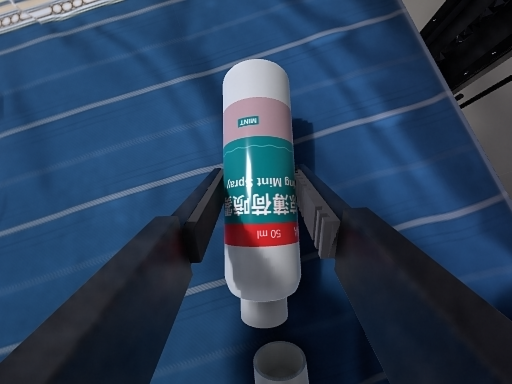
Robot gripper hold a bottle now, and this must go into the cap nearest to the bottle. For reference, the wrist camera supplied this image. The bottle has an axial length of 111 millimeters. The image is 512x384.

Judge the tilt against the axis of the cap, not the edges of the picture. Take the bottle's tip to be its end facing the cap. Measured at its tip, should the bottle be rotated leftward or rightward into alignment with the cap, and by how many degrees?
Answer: Rightward, 3.7°
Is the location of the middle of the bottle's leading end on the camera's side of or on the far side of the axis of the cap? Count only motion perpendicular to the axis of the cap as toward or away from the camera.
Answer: Camera's side
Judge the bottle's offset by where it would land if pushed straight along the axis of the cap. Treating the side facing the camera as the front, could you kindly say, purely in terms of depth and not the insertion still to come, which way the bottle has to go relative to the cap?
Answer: Toward the back
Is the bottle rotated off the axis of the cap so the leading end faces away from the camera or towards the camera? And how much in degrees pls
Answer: 1.2° away
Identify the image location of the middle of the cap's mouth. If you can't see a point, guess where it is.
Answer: (279, 358)
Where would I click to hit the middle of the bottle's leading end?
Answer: (264, 314)
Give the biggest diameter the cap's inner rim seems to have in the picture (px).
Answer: 46
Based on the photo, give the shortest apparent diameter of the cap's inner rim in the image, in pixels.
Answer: 35
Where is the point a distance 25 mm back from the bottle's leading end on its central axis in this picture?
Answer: (262, 255)
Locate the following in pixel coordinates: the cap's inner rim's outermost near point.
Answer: (282, 378)
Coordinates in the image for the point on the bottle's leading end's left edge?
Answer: (241, 314)
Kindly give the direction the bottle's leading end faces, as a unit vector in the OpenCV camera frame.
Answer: [0.03, 0.99, -0.13]
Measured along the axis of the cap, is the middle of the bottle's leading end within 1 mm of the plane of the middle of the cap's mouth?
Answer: No
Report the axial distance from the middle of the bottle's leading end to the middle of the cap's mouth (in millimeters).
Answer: 23.9
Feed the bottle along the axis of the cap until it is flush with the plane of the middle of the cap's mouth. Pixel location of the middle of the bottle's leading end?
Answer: (270, 375)
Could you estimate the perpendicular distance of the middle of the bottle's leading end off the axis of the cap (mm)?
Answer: 10.2
